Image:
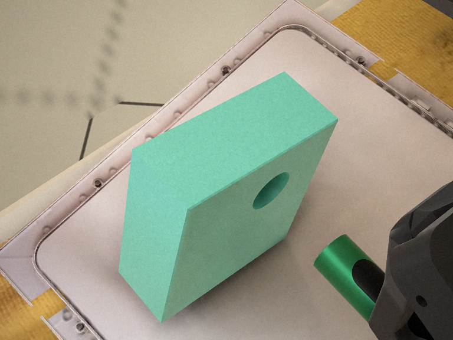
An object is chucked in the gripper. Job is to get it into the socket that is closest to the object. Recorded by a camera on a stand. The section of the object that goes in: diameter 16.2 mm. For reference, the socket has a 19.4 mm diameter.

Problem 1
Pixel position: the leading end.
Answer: (328,249)
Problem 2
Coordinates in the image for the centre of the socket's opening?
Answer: (271,190)
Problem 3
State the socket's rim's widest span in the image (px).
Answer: 50
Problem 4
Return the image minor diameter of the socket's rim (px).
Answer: 16
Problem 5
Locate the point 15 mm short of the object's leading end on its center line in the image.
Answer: (359,280)
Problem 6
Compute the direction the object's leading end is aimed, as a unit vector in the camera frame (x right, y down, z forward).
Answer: [-0.63, -0.66, 0.40]
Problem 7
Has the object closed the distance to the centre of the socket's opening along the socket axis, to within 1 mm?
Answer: no
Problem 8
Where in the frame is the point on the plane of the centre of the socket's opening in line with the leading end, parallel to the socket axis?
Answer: (262,183)
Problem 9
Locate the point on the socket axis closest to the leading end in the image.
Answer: (334,253)
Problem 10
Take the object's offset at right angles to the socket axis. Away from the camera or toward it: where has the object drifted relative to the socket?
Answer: Toward it
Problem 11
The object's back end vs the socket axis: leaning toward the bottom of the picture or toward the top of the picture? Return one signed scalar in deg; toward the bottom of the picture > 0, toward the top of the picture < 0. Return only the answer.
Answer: 1
